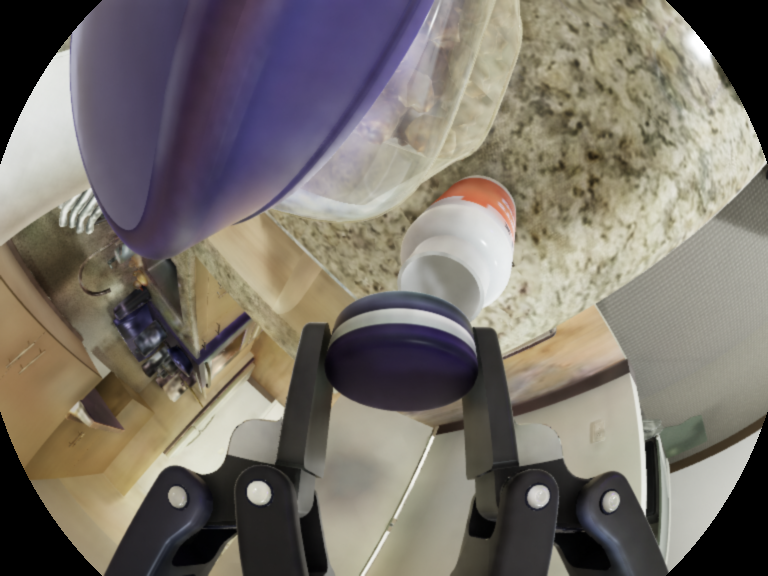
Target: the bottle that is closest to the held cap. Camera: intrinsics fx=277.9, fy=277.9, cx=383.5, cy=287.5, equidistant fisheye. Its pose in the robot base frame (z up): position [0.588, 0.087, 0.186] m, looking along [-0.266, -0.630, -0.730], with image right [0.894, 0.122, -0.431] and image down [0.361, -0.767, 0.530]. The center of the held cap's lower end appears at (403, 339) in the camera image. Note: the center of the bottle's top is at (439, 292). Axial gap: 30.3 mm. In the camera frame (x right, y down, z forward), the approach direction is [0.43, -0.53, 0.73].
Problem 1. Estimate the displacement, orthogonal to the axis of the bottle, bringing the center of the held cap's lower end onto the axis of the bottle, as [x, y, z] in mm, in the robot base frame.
[2.5, -2.8, 0.0]
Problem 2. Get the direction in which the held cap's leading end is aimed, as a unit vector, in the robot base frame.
[-0.36, 0.08, -0.93]
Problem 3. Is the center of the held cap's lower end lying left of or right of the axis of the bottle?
left
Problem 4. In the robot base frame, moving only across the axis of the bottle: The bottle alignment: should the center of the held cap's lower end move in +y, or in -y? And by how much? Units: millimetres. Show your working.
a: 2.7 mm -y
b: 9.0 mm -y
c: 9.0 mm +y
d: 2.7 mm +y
Move right ≈ 2.9 mm, along [0.99, -0.15, 0.00]
Move away from the camera ≈ 2.3 mm, along [-0.15, -0.99, 0.00]
y: 2.9 × -0.15 + 2.3 × -0.99 = -2.7 mm
Answer: a
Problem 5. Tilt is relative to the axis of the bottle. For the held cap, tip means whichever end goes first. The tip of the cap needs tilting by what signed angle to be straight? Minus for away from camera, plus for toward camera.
-2°
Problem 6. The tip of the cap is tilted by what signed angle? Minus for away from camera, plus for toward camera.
+2°
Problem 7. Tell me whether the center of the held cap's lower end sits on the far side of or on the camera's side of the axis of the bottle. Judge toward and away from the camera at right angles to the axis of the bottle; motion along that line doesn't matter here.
camera's side
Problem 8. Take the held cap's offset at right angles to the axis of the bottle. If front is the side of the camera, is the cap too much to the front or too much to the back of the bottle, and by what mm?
Too much to the front, 2.3 mm.
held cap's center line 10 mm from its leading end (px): (401, 369)
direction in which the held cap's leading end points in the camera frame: [0.09, -0.68, 0.72]
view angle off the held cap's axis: 54°
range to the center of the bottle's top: 10.4 cm
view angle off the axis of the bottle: 38°
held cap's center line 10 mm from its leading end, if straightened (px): (388, 364)
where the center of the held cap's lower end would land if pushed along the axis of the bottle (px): (434, 284)
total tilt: 22°
